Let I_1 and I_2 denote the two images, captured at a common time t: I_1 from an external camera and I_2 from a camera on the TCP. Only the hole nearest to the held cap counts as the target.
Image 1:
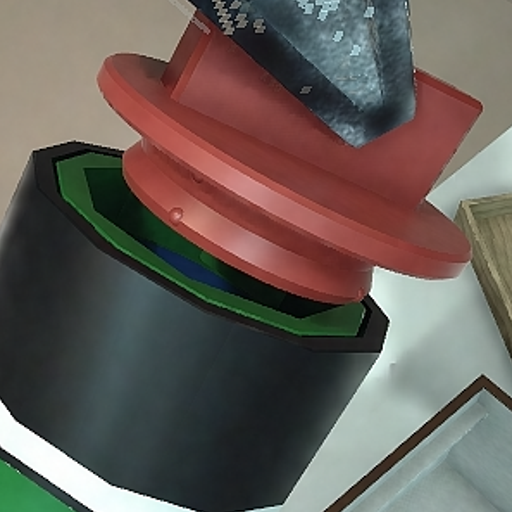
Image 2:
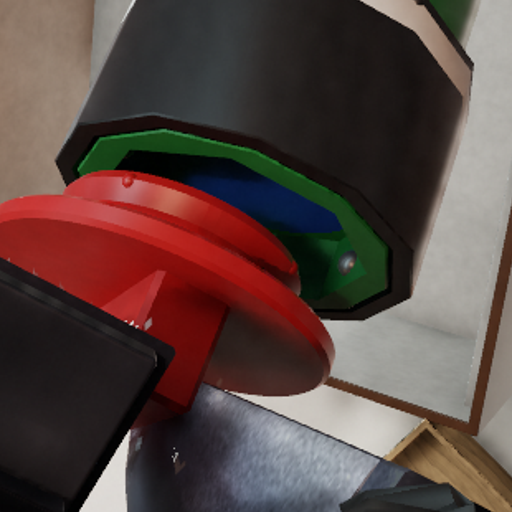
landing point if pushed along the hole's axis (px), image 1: (225,253)
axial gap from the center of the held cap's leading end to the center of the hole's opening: 4.8 mm
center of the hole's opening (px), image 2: (228,229)
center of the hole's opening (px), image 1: (211,234)
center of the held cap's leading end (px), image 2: (182,238)
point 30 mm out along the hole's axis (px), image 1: (305,59)
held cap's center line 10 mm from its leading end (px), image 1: (274,168)

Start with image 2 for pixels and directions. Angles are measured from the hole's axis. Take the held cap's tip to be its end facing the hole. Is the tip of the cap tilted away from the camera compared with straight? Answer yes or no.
no

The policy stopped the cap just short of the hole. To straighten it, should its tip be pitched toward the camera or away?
Its tip should be pitched away from the camera.

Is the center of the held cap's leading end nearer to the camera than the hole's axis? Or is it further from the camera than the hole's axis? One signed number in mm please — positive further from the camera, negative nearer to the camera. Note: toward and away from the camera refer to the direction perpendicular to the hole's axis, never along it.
-0.6
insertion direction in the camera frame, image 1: [-0.39, 0.85, 0.36]

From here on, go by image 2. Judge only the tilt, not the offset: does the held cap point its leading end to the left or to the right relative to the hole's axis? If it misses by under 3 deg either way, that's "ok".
ok
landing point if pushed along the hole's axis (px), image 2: (193,213)
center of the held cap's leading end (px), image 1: (240,226)
